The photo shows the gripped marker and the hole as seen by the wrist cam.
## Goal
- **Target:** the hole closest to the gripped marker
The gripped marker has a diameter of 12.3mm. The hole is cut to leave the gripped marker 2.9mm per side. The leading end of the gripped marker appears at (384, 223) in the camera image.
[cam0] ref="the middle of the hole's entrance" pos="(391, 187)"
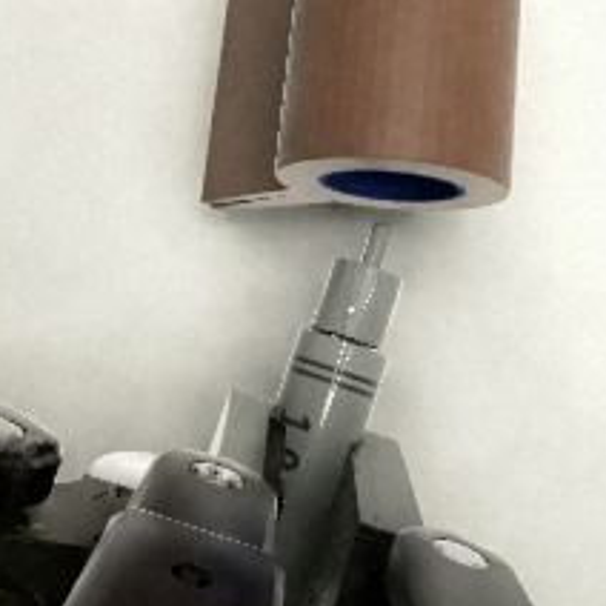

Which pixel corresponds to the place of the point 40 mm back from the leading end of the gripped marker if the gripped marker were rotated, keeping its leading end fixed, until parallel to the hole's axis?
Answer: (357, 540)
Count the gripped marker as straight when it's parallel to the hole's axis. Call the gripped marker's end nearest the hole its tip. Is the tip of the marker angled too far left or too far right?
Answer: Too far right
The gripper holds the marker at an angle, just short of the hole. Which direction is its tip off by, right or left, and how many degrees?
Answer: Right, 13 degrees
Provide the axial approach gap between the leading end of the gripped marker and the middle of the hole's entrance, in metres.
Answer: 0.0045 m
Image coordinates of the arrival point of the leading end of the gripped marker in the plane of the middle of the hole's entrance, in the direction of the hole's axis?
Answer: (387, 190)
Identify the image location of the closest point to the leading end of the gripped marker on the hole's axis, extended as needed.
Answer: (389, 220)
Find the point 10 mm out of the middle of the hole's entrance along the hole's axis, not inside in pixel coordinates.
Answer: (385, 261)
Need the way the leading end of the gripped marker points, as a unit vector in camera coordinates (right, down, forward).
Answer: [0.31, -0.92, 0.25]
